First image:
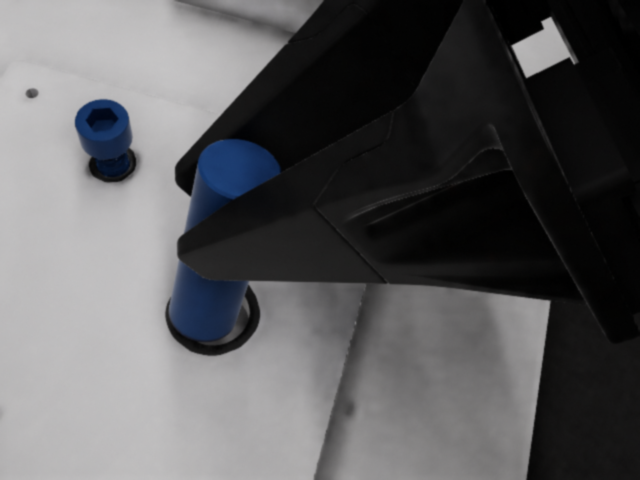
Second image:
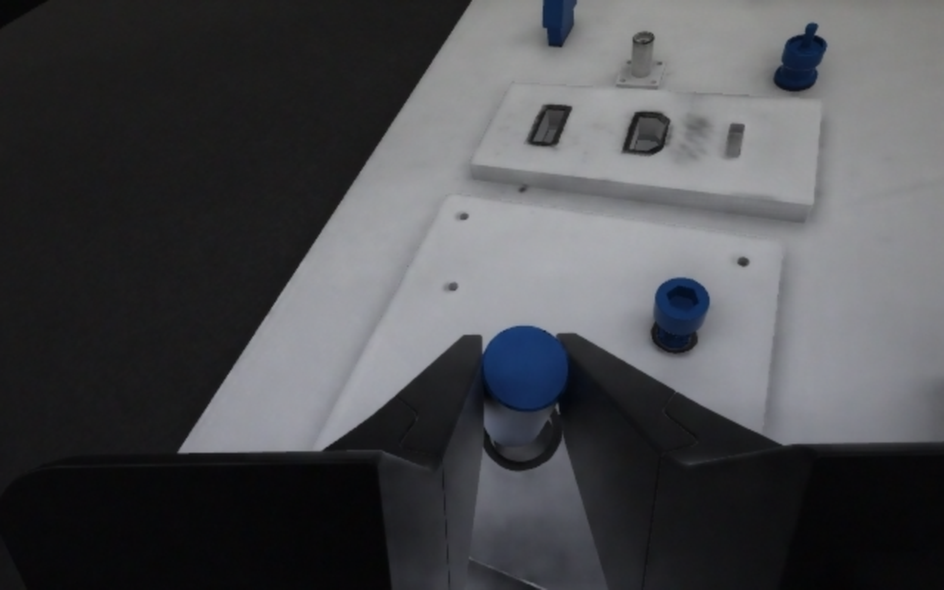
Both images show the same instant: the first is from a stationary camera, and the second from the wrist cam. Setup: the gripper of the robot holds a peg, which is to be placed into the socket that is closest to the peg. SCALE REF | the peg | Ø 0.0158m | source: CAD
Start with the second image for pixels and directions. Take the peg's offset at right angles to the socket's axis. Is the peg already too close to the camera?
No
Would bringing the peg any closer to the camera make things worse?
No
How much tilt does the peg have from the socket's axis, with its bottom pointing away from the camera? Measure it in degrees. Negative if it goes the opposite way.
+14
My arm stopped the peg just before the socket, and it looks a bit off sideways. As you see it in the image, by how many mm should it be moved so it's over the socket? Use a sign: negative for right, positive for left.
-0.8 mm
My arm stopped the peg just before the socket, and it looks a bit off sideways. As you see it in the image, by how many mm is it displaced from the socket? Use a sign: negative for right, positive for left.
+0.8 mm
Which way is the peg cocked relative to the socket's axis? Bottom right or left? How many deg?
left, 6°
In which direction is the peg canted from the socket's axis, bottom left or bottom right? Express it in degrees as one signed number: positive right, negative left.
-6
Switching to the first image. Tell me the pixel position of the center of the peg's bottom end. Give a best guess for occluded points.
[202, 314]
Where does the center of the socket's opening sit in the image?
[213, 311]
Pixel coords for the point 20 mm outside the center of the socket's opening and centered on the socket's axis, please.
[211, 274]
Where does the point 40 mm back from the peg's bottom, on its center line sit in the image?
[232, 200]
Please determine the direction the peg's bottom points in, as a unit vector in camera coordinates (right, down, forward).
[-0.25, 0.62, 0.74]
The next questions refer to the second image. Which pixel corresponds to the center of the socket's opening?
[520, 429]
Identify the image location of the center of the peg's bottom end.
[512, 416]
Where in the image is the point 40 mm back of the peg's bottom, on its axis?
[522, 379]
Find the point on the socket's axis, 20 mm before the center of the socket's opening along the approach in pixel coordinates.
[509, 399]
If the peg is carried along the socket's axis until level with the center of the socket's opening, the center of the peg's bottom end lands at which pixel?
[514, 420]
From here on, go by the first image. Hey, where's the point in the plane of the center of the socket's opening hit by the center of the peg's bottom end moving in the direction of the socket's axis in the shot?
[203, 318]
